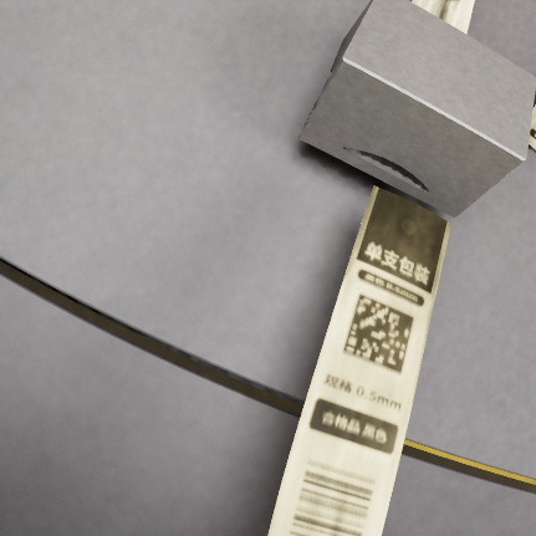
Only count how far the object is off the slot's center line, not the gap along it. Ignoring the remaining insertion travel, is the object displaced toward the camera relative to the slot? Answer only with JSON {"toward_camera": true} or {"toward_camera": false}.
{"toward_camera": true}
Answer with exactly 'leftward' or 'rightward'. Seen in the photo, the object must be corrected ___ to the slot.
leftward
